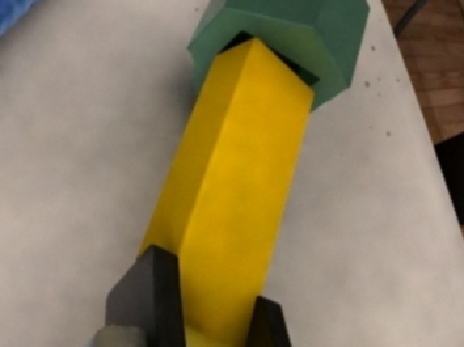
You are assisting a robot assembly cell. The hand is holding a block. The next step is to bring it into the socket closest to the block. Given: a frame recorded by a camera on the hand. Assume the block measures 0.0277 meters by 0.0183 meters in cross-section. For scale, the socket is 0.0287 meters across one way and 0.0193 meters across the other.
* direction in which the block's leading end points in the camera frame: [0.21, -0.80, 0.56]
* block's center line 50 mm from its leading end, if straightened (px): (213, 218)
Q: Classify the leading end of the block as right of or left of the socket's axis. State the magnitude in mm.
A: 0 mm
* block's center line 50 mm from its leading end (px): (218, 216)
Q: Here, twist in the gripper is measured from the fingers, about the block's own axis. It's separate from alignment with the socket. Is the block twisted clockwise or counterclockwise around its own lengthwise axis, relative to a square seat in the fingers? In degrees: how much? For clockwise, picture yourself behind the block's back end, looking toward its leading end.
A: clockwise, 7°
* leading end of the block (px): (265, 73)
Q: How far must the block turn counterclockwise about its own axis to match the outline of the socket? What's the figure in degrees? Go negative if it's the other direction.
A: 16
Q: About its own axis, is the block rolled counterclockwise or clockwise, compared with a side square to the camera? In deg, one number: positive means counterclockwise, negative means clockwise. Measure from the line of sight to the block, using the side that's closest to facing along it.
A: -36
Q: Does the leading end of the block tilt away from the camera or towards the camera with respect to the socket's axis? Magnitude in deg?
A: away, 2°
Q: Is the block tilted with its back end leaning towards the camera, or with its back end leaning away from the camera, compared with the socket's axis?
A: towards
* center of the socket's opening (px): (266, 68)
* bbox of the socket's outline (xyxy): [213, 29, 321, 102]
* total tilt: 3°
